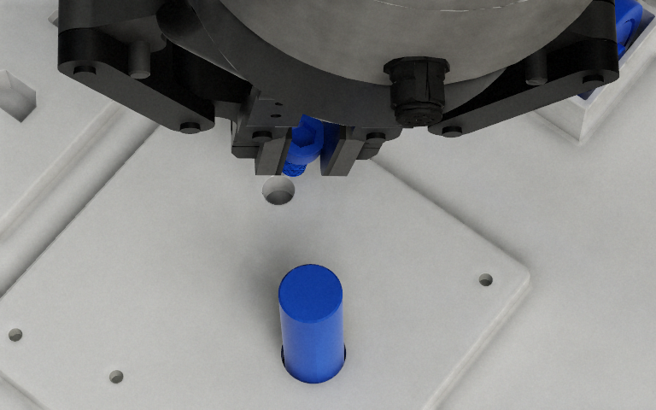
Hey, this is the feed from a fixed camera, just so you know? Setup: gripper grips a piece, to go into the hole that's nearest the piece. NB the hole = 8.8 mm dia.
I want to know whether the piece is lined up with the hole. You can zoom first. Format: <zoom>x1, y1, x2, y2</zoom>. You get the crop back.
<zoom>220, 90, 360, 230</zoom>
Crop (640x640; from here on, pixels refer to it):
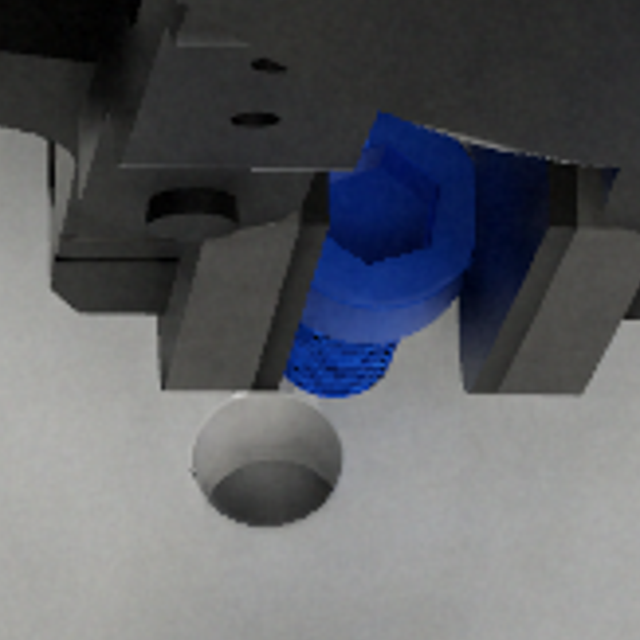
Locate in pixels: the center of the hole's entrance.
(267, 458)
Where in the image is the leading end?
(329, 336)
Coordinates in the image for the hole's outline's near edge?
(271, 524)
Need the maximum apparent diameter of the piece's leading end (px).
135 px
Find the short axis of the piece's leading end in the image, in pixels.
126 px
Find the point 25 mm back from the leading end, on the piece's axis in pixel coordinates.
(372, 218)
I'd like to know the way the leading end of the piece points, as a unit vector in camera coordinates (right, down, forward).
[-0.12, 0.25, 0.96]
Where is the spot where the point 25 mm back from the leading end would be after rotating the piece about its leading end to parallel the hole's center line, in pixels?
(316, 143)
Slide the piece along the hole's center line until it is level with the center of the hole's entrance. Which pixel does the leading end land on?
(330, 355)
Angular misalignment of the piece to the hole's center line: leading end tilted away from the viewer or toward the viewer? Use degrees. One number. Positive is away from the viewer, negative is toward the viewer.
11
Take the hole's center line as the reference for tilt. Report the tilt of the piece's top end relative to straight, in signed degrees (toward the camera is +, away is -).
+11°
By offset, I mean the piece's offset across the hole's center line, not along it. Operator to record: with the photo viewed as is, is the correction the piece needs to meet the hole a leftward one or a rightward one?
Leftward
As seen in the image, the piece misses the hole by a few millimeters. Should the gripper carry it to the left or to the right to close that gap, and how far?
To the left, 4 mm
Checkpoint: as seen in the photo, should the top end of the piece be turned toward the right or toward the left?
left
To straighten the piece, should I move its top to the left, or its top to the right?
Top to the left
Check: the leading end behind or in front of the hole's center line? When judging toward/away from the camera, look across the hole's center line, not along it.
Behind
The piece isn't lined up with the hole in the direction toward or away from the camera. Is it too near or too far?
Too far
